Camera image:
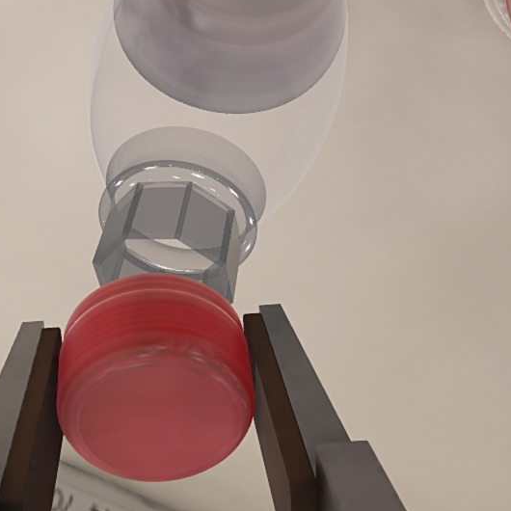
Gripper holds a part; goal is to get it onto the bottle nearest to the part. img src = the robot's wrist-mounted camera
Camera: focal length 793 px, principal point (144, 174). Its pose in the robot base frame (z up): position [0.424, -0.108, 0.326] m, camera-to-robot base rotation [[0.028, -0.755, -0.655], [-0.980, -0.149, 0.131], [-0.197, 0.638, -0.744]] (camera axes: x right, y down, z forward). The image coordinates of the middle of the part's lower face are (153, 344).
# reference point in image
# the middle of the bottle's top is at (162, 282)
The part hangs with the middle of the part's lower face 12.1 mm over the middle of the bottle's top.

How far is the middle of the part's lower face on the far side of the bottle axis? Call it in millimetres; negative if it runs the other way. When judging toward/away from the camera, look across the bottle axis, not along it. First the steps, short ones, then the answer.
Leading end at (153, 344), bottle at (162, 282)
Gap along the axis ≈ 12.1 mm
Pushed straight on, it lands at (165, 292)
Its miss has a component of 9.2 px away from the camera
Scale that way ≈ 3.53 px/mm
Offset = 9.2 / 3.53 = 2.6 mm
=> +2.6

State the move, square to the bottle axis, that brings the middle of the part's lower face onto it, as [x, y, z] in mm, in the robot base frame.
[2.7, 0.7, 0.0]

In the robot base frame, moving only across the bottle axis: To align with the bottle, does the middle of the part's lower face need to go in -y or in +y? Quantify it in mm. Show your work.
Move right ≈ -1.0 mm, along [-0.11, -0.99, 0.00]
Move away from the camera ≈ -2.6 mm, along [-0.99, 0.11, 0.00]
y: -1.0 × -0.99 + -2.6 × 0.11 = 0.7 mm
=> +y, 0.7 mm

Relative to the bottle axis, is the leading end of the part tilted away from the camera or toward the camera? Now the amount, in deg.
Away, 13°

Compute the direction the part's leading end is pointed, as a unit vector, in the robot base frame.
[-0.20, 0.20, -0.96]

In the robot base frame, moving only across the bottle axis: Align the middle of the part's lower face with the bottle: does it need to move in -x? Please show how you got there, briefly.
Move right ≈ -1.0 mm, along [-0.11, -0.99, 0.00]
Move away from the camera ≈ -2.6 mm, along [-0.99, 0.11, 0.00]
x: -1.0 × -0.11 + -2.6 × -0.99 = 2.7 mm
=> No

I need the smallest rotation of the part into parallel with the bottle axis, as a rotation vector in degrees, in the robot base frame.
[-12, -11, 0]

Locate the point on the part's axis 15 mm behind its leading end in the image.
(156, 408)

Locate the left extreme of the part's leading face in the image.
(64, 332)

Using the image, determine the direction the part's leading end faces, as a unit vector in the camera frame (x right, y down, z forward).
[-0.01, -0.49, 0.87]

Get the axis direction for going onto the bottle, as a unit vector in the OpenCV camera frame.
[0.20, -0.64, 0.74]

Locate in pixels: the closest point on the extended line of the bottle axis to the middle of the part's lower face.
(150, 333)

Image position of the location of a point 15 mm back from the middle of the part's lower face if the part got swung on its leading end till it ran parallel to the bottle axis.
(136, 418)

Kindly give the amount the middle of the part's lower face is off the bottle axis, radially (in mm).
2.8 mm
